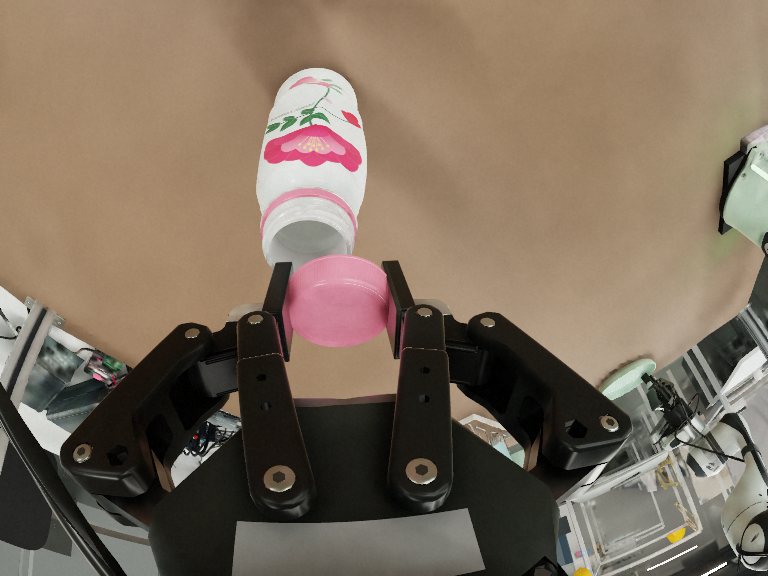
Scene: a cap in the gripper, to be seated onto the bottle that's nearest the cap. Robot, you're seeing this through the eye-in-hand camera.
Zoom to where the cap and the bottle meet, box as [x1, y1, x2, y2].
[160, 120, 410, 370]
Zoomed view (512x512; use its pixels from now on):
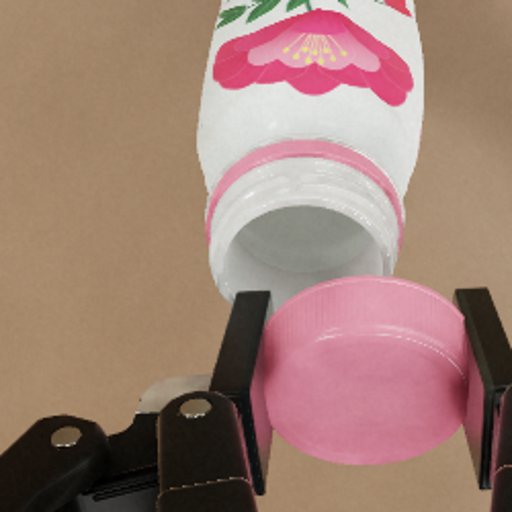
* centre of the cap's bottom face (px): (366, 357)
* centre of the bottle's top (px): (303, 271)
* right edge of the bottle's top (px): (393, 269)
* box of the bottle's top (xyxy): [214, 196, 393, 335]
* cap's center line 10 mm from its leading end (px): (368, 397)
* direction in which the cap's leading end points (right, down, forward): [-0.12, -0.71, 0.69]
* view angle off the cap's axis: 47 degrees
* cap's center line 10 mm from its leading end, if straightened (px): (369, 397)
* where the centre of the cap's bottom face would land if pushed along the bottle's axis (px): (363, 310)

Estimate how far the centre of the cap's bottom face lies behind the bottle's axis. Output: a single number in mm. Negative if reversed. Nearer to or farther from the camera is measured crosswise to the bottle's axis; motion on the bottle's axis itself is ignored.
10.8

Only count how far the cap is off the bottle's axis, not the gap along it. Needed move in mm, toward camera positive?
10.8 mm

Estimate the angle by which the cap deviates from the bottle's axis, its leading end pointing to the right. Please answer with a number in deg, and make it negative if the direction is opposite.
1

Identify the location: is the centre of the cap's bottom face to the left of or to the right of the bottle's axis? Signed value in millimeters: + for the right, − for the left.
11.6

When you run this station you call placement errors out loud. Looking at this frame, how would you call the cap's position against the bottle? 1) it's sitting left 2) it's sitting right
2
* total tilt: 1 degree
